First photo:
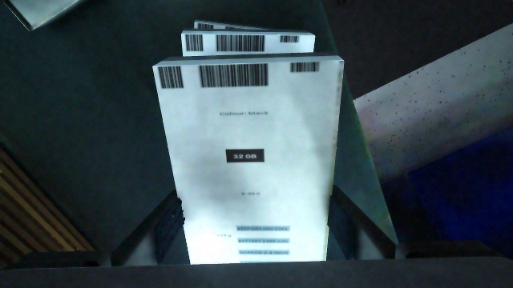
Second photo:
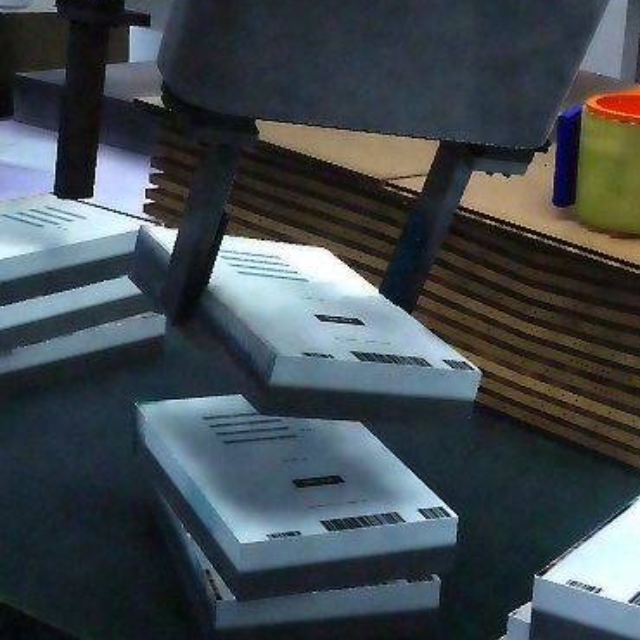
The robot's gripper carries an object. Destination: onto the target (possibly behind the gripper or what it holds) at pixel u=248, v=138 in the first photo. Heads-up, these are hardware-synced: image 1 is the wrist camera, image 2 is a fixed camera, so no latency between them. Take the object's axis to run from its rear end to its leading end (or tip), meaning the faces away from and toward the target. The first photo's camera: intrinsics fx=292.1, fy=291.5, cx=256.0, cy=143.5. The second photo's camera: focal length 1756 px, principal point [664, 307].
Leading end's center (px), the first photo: [255, 176]
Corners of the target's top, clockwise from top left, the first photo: [180, 32], [316, 34], [294, 210], [196, 217]
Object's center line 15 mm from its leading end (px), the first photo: [254, 190]
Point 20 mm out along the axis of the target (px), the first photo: [251, 151]
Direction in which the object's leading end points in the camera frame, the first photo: [0.05, -0.44, 0.90]
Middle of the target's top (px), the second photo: [287, 456]
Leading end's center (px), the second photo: [289, 349]
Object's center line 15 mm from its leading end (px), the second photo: [298, 315]
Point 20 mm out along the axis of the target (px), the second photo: [289, 411]
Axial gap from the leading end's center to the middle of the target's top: 45.7 mm
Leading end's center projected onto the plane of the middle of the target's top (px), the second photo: [285, 453]
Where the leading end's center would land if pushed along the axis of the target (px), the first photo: [247, 142]
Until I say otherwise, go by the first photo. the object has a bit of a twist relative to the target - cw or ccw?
ccw
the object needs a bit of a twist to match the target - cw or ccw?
cw
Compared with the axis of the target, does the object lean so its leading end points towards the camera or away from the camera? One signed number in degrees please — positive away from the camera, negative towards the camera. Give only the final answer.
5
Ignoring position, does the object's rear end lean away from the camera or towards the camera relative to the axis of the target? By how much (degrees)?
5 degrees towards
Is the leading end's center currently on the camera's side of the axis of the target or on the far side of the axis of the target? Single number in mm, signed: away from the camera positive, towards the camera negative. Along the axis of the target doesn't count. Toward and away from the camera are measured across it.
3.4
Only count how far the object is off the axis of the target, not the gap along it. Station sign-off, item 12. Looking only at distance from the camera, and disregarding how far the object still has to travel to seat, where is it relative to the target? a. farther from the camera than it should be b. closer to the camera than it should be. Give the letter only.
a
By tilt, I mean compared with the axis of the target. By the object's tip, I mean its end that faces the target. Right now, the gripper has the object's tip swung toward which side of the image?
Right
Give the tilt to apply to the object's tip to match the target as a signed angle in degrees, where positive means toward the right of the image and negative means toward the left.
-10°
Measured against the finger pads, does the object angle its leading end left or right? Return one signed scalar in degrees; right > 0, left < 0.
3
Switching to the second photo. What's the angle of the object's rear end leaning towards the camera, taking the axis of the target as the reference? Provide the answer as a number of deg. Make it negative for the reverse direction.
-1
